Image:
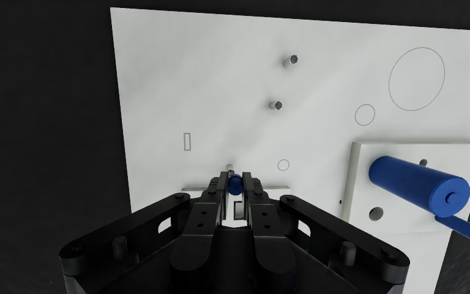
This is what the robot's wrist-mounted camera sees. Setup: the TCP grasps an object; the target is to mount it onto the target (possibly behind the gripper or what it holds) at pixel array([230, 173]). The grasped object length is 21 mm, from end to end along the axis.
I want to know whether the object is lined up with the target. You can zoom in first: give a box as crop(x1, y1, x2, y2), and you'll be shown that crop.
crop(180, 130, 280, 230)
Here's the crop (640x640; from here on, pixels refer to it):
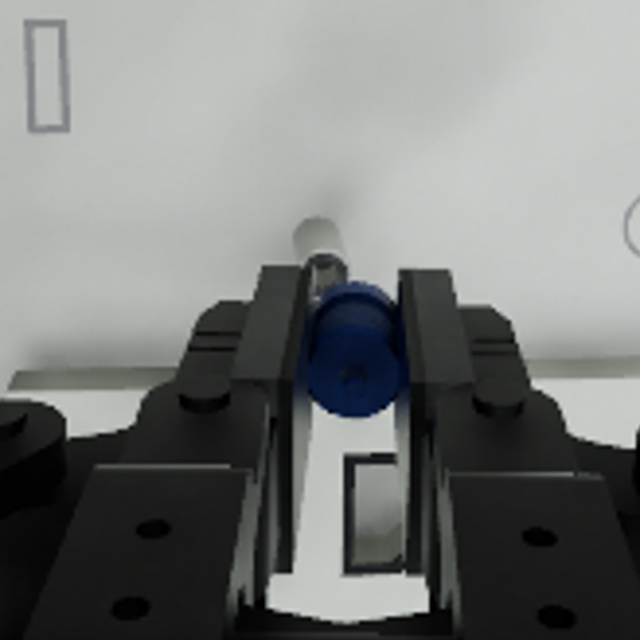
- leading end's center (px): (355, 323)
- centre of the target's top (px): (324, 275)
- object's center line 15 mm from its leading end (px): (353, 370)
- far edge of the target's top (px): (330, 299)
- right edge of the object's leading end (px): (400, 314)
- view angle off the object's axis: 22.5°
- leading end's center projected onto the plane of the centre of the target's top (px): (343, 276)
